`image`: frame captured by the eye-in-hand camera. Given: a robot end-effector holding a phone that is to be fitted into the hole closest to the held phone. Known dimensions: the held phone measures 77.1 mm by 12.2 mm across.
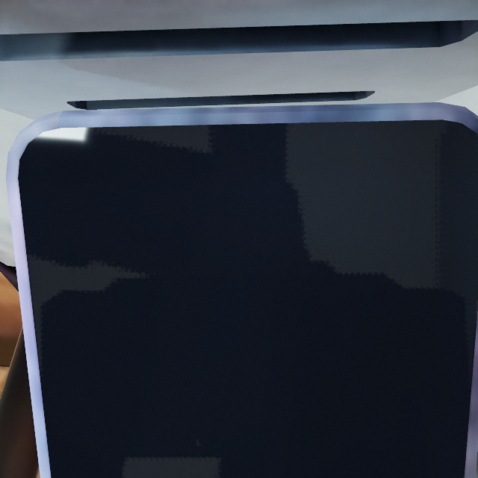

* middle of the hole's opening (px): (222, 42)
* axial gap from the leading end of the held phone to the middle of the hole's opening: 10.2 mm
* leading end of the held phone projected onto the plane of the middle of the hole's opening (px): (247, 40)
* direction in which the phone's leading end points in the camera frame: [-0.02, -0.98, -0.20]

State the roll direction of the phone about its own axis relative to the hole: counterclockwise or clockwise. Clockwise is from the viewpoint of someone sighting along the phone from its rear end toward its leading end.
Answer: counterclockwise

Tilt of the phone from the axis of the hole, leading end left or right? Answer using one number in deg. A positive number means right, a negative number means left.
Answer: 1

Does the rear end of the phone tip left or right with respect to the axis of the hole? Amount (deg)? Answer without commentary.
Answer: left, 1 deg

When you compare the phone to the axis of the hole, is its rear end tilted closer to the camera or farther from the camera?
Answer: farther

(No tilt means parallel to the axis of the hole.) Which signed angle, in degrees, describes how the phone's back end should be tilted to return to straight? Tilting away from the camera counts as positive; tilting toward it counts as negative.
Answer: -5°
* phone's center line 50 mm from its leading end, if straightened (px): (260, 409)
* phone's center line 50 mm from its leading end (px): (254, 396)
